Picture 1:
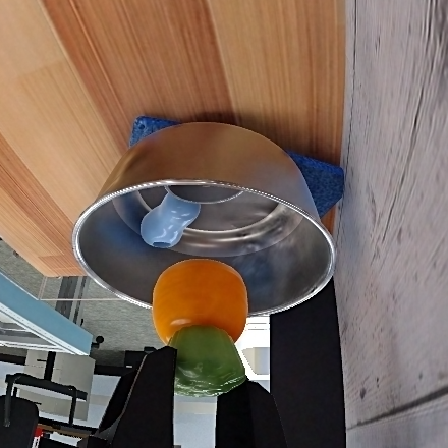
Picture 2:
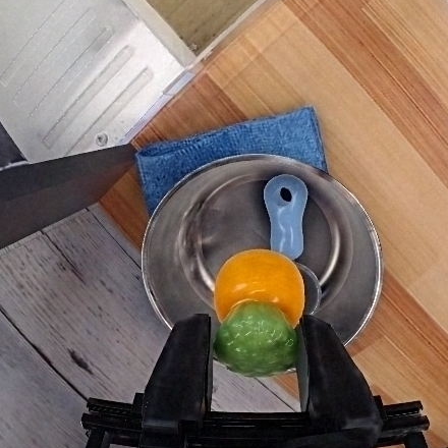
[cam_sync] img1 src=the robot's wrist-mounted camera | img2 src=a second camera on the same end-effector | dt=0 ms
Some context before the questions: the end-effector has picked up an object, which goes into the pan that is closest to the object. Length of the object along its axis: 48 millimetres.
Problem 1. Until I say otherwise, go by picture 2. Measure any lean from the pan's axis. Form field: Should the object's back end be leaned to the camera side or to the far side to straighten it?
The back end should be leaned 13° to the camera side.

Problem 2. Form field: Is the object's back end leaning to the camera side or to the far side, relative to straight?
The back end leans 13° to the far side.

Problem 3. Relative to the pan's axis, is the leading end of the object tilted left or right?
Left

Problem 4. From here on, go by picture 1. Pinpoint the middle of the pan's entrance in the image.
(201, 271)

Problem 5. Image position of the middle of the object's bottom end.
(200, 284)

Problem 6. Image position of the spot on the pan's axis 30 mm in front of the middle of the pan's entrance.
(197, 337)

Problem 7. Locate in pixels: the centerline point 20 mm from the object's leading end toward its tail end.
(199, 323)

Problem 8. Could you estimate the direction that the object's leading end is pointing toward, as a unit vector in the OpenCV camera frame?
[-0.03, -0.68, 0.73]

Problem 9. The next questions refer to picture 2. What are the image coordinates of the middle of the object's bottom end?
(259, 279)

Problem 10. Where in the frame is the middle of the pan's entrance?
(261, 276)

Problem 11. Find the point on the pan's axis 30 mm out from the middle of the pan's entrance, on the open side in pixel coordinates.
(255, 305)

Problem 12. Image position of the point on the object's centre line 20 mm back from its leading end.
(259, 308)

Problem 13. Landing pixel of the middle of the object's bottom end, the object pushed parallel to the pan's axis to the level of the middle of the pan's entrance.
(260, 274)

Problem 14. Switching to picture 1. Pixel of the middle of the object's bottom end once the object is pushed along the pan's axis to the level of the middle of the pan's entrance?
(200, 272)

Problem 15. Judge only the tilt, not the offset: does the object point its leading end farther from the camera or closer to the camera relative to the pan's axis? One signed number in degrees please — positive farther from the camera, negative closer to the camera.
14

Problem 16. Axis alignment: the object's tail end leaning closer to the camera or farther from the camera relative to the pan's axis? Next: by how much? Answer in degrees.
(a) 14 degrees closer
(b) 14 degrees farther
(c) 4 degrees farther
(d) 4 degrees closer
a
